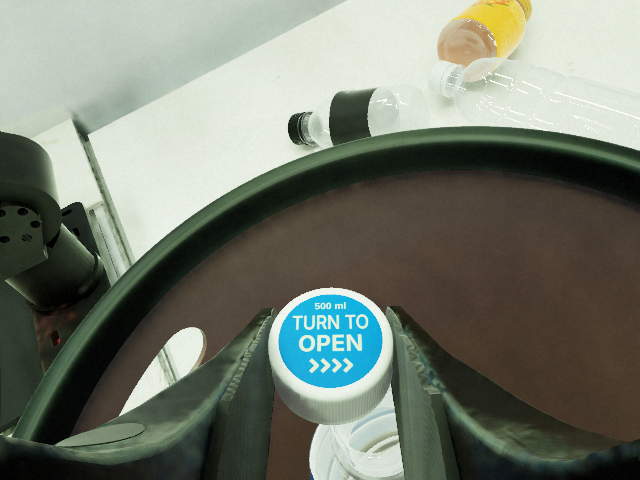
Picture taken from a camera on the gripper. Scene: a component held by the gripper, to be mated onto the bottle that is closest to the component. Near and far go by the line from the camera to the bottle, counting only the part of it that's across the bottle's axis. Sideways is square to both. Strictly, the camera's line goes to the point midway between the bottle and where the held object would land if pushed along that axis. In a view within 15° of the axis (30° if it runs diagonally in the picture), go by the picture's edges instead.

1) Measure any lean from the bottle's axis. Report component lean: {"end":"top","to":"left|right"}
{"end":"top","to":"right"}
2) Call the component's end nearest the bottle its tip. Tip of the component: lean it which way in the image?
Right
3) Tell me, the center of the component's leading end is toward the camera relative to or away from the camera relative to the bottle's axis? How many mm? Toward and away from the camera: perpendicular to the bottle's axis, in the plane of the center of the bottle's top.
7.5 mm away
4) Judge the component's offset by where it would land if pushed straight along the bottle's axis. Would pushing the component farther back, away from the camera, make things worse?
Yes
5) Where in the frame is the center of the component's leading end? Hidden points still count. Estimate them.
[332, 365]
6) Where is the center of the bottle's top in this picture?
[371, 412]
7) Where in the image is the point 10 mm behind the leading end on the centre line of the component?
[330, 347]
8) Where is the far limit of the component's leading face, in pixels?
[310, 317]
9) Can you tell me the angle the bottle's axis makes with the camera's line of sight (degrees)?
22
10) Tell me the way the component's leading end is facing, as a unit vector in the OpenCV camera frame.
[0.05, 0.62, 0.78]
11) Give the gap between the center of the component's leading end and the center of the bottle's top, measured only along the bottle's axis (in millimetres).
21.1
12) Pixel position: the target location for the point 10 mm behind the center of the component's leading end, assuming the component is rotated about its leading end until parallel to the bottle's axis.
[323, 348]
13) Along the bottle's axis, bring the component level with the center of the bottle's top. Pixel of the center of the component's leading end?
[347, 396]
